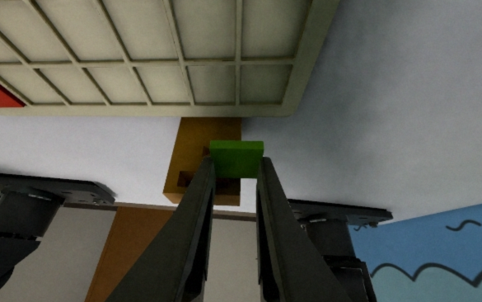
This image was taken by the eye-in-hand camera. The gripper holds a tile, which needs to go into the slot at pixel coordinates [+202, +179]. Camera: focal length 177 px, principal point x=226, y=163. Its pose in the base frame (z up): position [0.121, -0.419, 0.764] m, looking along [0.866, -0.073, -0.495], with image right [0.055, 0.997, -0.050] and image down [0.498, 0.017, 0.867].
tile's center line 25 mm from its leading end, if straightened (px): x=235, y=150
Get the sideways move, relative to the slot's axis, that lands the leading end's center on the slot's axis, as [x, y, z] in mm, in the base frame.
[0.0, -19.9, 1.7]
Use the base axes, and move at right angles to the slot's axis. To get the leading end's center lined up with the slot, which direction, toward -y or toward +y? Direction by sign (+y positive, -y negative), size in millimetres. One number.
-19.9
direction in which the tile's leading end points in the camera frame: [0.03, 0.60, 0.80]
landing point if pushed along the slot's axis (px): x=236, y=177
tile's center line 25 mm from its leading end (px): x=236, y=144
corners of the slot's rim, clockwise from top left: x=179, y=170, x=228, y=172, x=227, y=188, x=176, y=186
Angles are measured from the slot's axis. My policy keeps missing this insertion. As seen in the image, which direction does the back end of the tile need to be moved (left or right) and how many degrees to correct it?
Left, 2.8 degrees
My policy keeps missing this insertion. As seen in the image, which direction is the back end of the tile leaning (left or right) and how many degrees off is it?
Right, 2.8 degrees
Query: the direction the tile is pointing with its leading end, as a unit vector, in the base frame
[0.99, -0.02, 0.13]
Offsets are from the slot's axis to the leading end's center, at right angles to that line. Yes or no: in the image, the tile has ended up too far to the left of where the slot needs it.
No
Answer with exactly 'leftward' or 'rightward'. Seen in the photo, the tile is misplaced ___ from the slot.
rightward
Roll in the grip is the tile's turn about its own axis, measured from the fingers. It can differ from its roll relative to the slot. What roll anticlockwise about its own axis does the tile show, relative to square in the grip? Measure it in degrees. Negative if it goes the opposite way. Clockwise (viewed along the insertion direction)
+0.7
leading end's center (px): x=236, y=174
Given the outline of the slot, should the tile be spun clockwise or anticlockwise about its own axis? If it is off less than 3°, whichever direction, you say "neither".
neither
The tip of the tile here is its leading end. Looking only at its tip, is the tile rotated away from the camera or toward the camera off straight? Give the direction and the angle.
Toward the camera, 6.8°
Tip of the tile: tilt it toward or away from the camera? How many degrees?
Away, 6.8°
